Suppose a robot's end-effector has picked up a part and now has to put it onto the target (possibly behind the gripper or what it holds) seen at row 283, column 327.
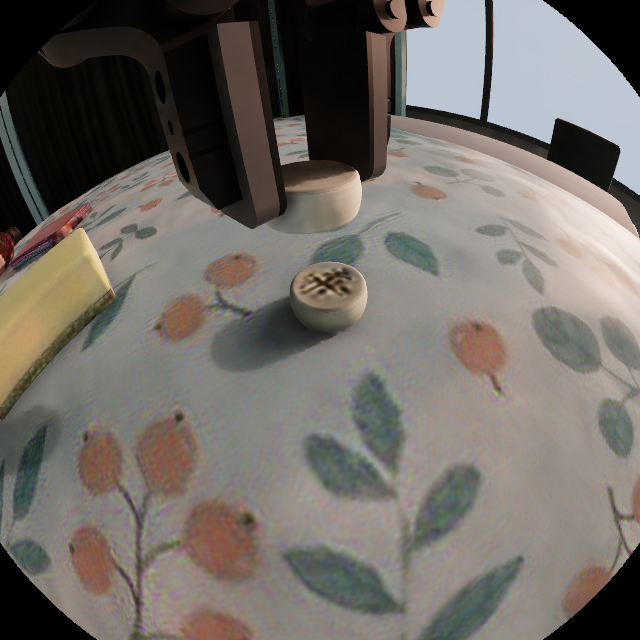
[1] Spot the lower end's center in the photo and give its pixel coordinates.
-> (309, 211)
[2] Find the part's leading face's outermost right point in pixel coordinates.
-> (358, 208)
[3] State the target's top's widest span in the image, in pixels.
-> 77 px
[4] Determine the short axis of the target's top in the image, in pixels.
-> 50 px
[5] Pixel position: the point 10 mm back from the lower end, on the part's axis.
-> (306, 173)
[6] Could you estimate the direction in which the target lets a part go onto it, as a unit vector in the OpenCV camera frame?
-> [0.07, 0.66, 0.75]
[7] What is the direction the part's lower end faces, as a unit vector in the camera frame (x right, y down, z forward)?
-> [0.07, 0.64, 0.76]
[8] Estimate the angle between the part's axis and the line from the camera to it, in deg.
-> 64°
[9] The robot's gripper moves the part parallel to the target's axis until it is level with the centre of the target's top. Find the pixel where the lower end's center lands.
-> (317, 288)
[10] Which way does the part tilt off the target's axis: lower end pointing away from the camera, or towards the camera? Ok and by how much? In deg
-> away, 1°
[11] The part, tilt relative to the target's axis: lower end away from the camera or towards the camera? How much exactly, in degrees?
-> away, 1°
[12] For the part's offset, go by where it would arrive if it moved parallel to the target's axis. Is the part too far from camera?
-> No
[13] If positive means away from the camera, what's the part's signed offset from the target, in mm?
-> -2.1 mm
